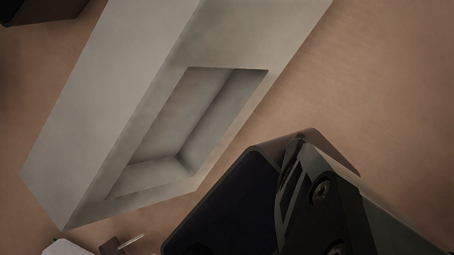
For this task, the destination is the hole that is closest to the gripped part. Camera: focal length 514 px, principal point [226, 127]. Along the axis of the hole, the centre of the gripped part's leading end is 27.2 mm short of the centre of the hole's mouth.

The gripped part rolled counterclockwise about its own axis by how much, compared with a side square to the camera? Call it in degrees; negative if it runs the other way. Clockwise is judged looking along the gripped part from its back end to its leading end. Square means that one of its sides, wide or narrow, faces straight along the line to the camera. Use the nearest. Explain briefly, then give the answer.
Across its leading end, its midline runs from [196, 228] to [284, 132]
Square to the camera, that would run from [182, 232] to [292, 134]
So it's rolled about 29° counterclockwise
=> 29
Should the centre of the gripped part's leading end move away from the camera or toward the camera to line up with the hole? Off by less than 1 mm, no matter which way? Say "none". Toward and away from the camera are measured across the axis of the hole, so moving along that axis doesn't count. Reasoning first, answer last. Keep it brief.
Leading end at [237, 183], hole at [191, 131]
Gap along the axis ≈ 27.2 mm
Pushed straight in, it lands at [189, 132]
Its miss has a component of 0.3 px toward the camera
Scale that way ≈ 1.05 px/mm
Offset = 0.3 / 1.05 = 0.3 mm
=> none
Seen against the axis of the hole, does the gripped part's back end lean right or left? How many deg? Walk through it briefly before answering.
Leading end at [237, 183]
10 mm back along its center line: [256, 204]
If it were straight, that would be at [256, 203]
The difference has a component of 1.1 px left
At about 2.84 px/mm, that's 1.1 / 2.84 = 0.4 mm
Its back end leans asin(0.4 / 10) = 2° that way, so its leading end points right
=> Left, 2°
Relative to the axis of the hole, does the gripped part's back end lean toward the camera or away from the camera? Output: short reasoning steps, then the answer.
Leading end at [237, 183]
10 mm back along its center line: [256, 204]
If it were straight, that would be at [256, 203]
The difference has a component of 0.6 px away from the camera
At about 0.63 px/mm, that's 0.6 / 0.63 = 1.0 mm
Its back end leans asin(1.0 / 10) = 6° that way, so its leading end points toward the camera
=> Away
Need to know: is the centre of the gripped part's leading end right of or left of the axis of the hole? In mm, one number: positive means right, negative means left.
-1.0
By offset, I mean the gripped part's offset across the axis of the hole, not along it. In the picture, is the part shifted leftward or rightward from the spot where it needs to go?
It's shifted leftward.
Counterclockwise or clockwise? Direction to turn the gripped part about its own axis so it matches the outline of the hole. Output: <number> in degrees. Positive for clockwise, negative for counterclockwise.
-1
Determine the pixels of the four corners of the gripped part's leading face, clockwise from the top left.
[251, 142], [309, 124], [228, 212], [157, 249]
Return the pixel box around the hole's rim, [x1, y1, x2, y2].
[103, 66, 270, 200]
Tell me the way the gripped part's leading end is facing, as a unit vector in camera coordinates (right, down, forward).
[-0.65, -0.71, 0.27]
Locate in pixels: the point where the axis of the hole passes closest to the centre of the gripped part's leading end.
[239, 181]
